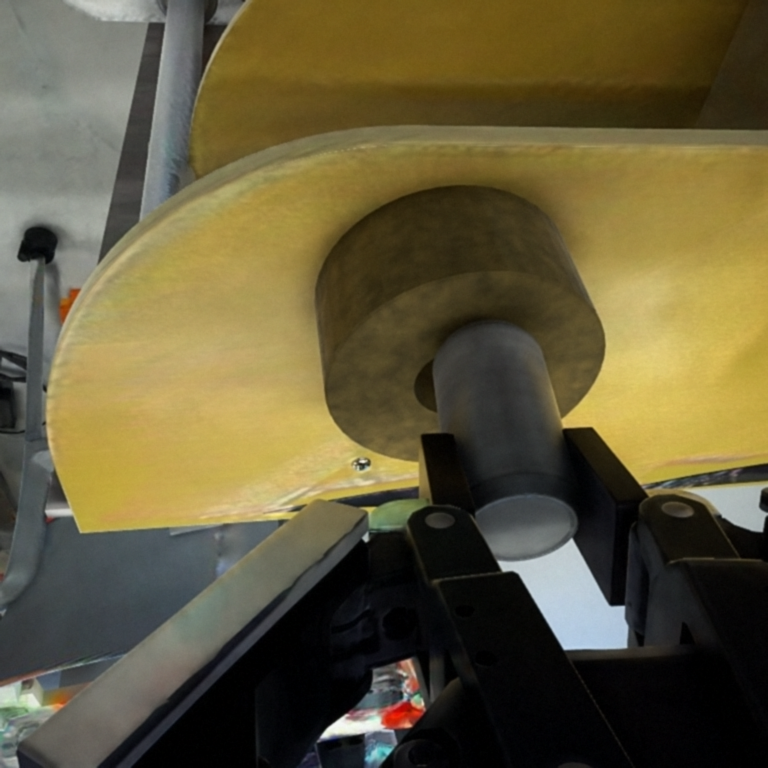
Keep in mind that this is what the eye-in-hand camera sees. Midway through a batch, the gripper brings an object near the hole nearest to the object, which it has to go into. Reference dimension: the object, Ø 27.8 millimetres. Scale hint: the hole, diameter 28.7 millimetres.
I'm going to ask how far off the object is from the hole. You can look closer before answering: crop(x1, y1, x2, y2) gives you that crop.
crop(240, 210, 700, 670)
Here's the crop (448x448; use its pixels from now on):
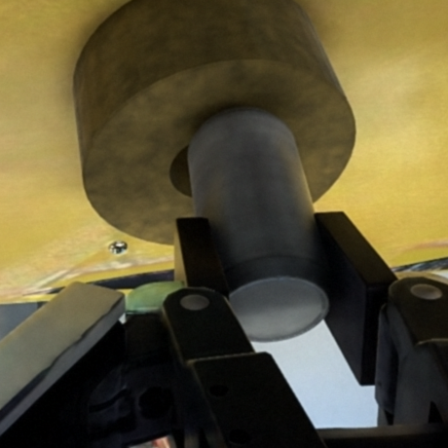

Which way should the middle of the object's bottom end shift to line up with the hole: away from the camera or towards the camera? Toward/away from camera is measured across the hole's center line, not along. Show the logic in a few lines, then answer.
Leading end at x=239, y=141, hole at x=220, y=167
Gap along the axis ≈ 2.9 mm
Pushed straight in, it lands at x=236, y=133
Its miss has a component of 27.4 px towards the camera
Scale that way ≈ 2.38 px/mm
Offset = 27.4 / 2.38 = 11.5 mm
Final answer: away

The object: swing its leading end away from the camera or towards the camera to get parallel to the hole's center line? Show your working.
If it were straight, the object would be seen about 49° from end-on
It's seen about 43° from end-on
Its back end leans 49 - 43 = 6° towards the camera, so its leading end points away from the camera
Final answer: towards

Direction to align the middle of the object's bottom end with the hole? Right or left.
left

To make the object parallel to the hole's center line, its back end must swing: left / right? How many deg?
right, 4°

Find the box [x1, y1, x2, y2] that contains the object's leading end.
[191, 104, 286, 175]

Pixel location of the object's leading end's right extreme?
x=286, y=130

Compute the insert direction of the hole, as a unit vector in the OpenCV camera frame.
[-0.14, -0.75, 0.65]

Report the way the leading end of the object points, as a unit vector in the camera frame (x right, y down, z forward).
[-0.04, -0.69, 0.72]

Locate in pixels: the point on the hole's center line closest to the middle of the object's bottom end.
x=222, y=175

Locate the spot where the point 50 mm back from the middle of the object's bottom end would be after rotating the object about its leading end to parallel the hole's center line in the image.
x=289, y=307
